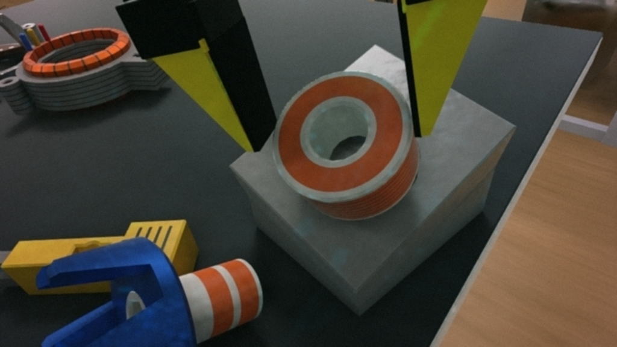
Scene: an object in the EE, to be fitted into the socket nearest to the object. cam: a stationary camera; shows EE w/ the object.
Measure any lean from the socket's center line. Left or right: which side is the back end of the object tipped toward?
Left
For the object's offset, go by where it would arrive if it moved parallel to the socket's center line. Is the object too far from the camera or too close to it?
Too close to the camera, by 7.1 mm.
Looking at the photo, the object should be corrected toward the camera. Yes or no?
No
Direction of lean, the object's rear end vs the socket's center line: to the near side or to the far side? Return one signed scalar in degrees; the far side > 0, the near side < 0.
-6.5
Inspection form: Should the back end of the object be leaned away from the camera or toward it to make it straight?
The back end should be leaned 6.5° away from the camera.
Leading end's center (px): [355, 160]
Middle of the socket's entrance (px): [356, 156]
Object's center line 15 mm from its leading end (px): [344, 142]
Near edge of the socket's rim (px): [361, 213]
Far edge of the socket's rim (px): [352, 107]
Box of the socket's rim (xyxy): [295, 107, 420, 213]
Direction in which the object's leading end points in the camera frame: [0.35, 0.36, 0.87]
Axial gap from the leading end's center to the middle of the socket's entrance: 8.9 mm
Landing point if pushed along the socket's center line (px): [356, 172]
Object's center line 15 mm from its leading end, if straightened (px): [353, 136]
